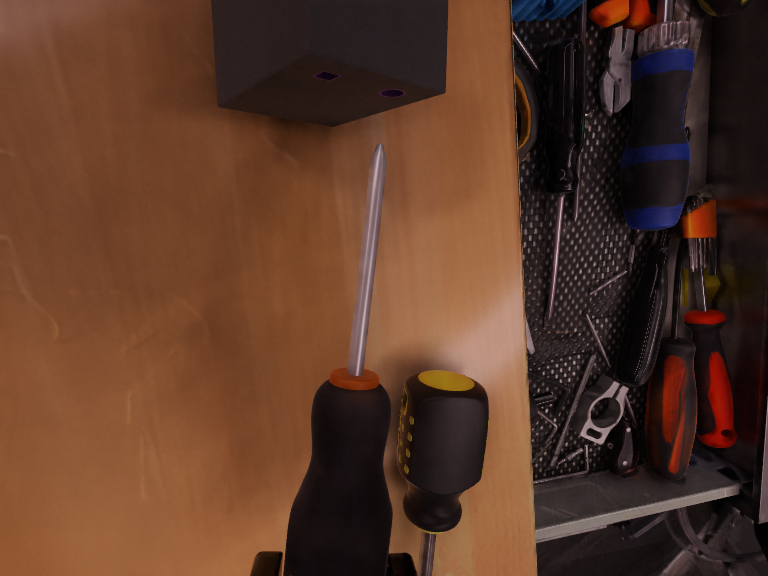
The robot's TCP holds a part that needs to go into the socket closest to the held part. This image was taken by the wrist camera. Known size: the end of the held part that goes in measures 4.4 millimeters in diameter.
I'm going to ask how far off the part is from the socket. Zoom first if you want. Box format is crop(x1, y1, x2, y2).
crop(260, 50, 500, 290)
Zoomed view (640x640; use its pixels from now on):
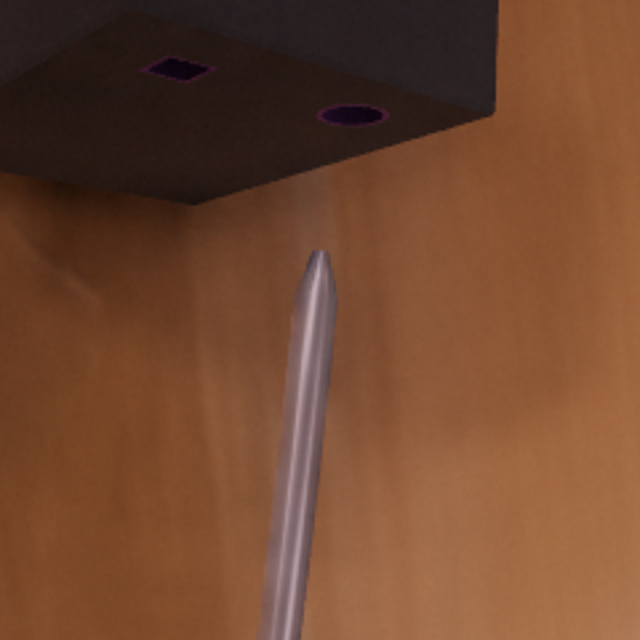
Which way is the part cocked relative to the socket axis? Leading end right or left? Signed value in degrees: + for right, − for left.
5.9
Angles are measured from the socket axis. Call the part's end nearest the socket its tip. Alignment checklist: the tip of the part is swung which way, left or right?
right
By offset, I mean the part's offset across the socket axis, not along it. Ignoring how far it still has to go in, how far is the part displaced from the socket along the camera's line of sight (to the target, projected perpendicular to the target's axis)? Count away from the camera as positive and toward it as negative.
-5.3 mm
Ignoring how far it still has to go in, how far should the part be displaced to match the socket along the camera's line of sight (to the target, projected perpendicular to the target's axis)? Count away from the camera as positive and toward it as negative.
+5.3 mm
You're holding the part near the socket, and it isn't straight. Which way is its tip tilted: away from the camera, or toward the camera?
away
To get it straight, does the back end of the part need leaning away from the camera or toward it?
Away from the camera
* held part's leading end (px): (320,252)
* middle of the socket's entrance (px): (352,115)
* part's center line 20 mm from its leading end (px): (299,455)
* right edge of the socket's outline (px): (383,115)
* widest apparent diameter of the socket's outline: 61 px
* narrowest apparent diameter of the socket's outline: 18 px
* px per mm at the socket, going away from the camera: 3.0
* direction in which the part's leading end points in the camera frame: [0.11, -0.99, -0.06]
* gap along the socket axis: 14.1 mm
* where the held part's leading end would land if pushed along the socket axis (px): (321,99)
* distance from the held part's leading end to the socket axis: 6.1 mm
